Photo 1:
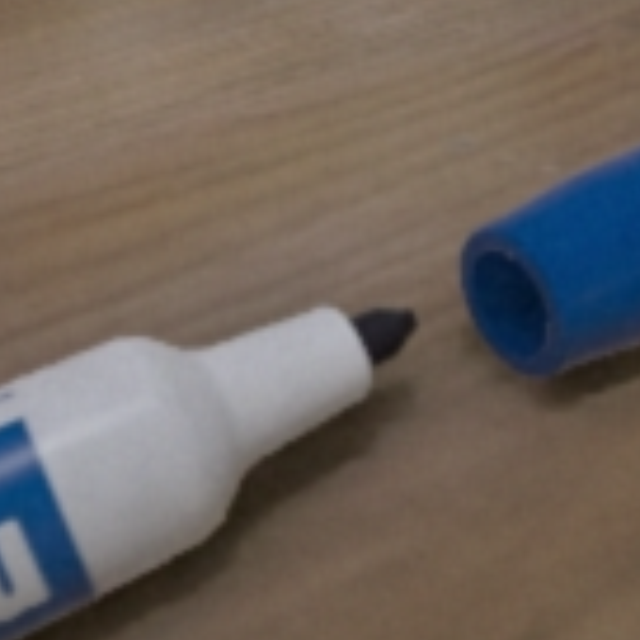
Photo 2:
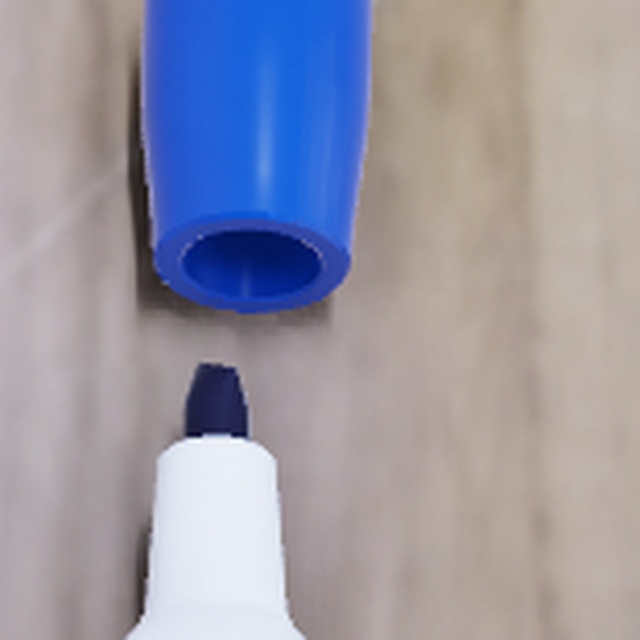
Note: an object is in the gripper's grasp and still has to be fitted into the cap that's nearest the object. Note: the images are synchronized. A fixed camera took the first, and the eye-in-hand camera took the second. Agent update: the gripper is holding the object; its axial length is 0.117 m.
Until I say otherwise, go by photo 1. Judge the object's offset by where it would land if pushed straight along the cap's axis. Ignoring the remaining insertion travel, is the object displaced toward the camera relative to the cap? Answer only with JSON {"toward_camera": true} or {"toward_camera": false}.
{"toward_camera": false}

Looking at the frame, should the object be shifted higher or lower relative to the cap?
Lower

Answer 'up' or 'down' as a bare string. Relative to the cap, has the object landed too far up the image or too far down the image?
up

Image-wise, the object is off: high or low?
High
